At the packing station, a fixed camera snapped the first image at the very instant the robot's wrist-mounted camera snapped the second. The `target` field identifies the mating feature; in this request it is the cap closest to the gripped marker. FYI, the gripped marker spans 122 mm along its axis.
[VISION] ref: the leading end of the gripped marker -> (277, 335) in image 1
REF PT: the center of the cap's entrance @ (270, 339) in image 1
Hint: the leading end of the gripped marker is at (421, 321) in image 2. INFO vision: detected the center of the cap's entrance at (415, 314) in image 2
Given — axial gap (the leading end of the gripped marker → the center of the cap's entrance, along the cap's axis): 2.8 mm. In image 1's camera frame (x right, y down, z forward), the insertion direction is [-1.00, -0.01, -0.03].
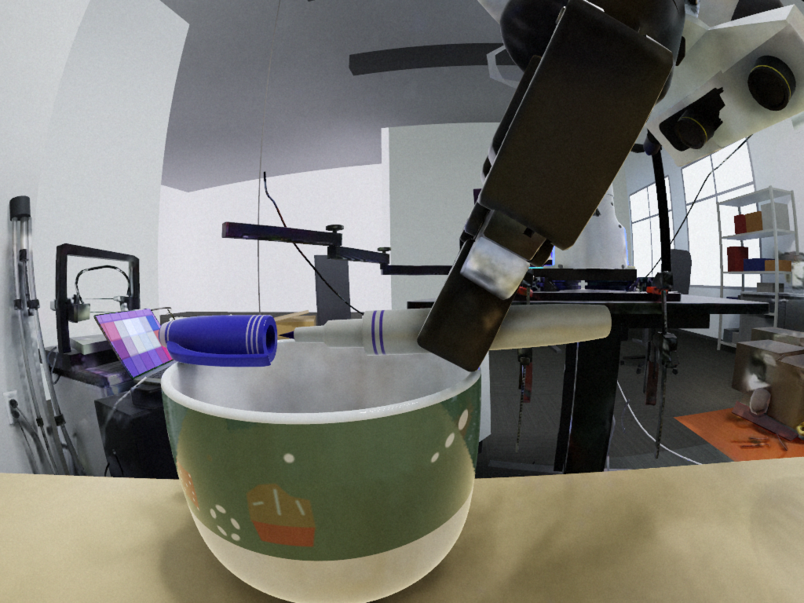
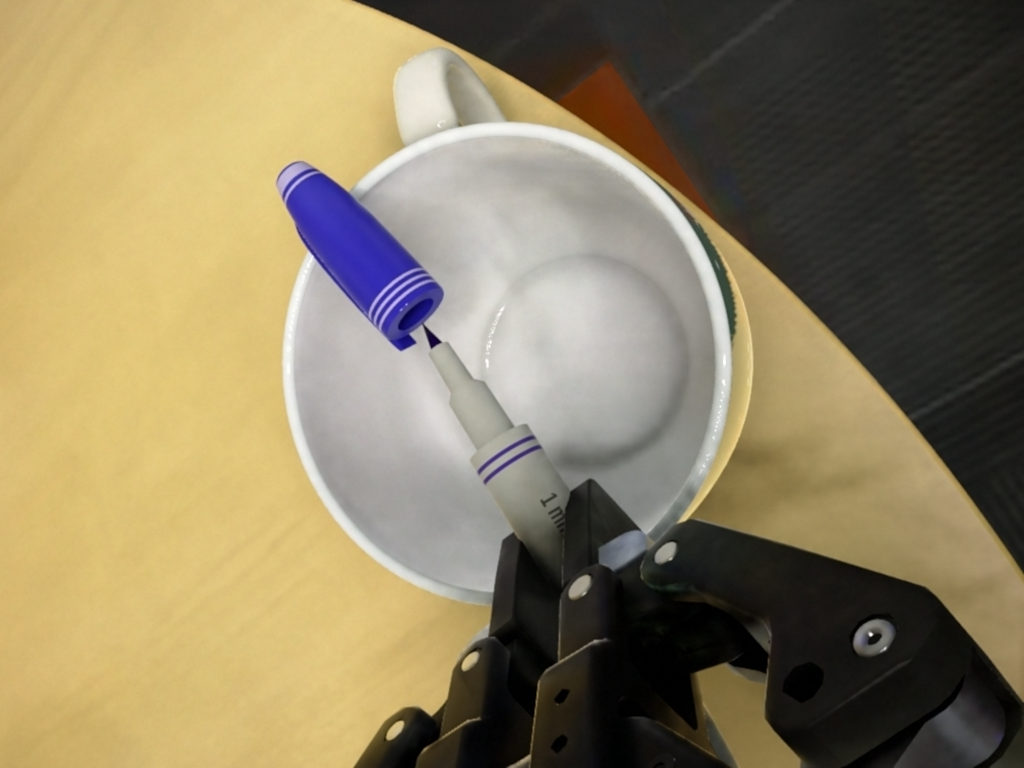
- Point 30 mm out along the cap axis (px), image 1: (348, 340)
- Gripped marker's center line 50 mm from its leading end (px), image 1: (409, 331)
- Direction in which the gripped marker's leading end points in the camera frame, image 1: [-0.99, 0.05, 0.11]
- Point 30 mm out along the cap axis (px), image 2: (496, 405)
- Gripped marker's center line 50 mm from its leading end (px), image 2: (534, 497)
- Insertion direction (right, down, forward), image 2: [-0.66, -0.72, 0.21]
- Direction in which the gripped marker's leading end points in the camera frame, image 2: [-0.54, -0.81, 0.22]
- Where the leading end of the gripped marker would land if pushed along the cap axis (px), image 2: (413, 313)
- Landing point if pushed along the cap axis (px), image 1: (270, 335)
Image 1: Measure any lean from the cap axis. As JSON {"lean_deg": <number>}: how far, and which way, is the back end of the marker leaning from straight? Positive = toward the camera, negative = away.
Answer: {"lean_deg": 8}
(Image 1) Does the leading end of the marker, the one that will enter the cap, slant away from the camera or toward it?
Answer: away
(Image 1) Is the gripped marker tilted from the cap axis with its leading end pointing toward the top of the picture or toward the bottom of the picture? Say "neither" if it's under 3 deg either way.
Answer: neither
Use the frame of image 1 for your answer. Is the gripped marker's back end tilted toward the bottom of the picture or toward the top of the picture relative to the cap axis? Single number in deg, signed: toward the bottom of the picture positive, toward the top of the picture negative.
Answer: -2
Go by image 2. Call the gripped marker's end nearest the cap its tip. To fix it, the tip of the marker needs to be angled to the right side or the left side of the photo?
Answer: It needs to be angled to the left side.
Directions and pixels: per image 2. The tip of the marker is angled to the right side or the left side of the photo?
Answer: It is angled to the right side.
